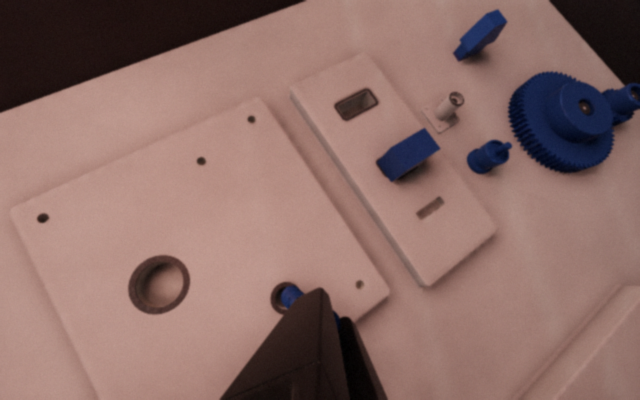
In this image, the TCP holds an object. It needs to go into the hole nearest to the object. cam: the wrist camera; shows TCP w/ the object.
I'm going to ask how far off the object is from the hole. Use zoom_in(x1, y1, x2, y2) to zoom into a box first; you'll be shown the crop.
zoom_in(230, 240, 330, 340)
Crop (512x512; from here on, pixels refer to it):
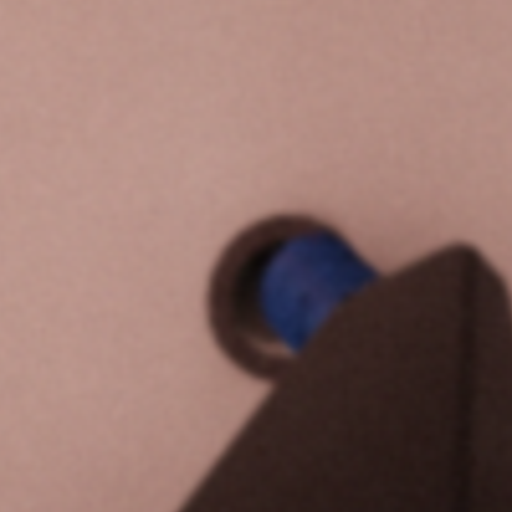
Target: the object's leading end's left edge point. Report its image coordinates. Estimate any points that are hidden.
[256, 290]
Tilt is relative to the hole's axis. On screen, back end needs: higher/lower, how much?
Higher, 19°
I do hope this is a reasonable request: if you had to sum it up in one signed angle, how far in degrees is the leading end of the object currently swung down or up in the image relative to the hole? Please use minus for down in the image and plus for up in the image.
+19°
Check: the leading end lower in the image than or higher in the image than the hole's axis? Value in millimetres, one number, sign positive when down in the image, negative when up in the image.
-1.3
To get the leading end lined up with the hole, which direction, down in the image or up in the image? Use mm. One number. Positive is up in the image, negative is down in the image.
-1.3
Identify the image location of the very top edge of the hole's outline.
[289, 239]
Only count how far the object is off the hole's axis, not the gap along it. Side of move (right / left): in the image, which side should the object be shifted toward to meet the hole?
Left
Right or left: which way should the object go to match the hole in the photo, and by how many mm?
Left, 1.3 mm
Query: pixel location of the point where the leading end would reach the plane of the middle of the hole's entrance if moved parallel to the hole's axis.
[304, 279]
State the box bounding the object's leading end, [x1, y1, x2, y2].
[257, 230, 356, 335]
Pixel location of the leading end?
[307, 282]
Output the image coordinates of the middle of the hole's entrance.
[287, 297]
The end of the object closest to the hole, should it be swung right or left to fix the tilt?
It should be swung right.
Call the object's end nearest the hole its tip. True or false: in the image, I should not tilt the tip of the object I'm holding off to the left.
True
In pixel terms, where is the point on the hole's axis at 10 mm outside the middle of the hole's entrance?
[294, 306]
